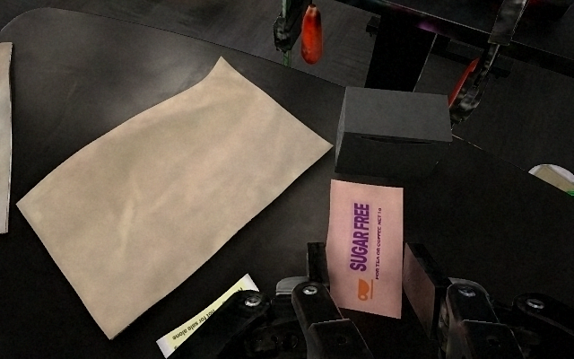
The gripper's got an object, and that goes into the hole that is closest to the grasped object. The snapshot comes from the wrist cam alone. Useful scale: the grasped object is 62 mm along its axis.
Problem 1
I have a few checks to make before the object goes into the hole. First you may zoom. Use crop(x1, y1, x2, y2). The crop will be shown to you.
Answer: crop(260, 100, 500, 340)
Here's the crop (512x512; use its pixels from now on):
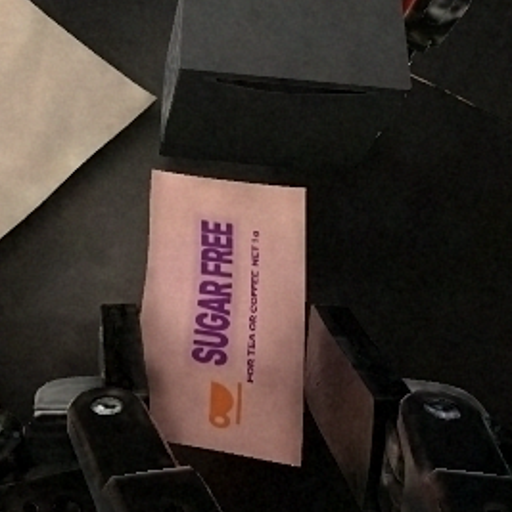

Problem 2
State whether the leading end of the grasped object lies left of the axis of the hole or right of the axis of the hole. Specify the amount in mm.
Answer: 14 mm left

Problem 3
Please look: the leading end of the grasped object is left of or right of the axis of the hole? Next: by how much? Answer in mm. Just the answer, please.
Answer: 14 mm left

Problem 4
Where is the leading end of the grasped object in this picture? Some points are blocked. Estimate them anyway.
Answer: (227, 179)

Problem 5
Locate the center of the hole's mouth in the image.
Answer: (289, 89)

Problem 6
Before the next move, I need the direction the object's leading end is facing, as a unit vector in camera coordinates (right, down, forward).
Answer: [0.13, -0.88, 0.45]

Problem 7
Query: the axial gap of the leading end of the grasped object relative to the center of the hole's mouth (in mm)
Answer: 27

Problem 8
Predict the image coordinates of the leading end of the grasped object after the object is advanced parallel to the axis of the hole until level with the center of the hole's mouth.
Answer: (229, 84)

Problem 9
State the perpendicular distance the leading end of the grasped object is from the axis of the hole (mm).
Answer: 15
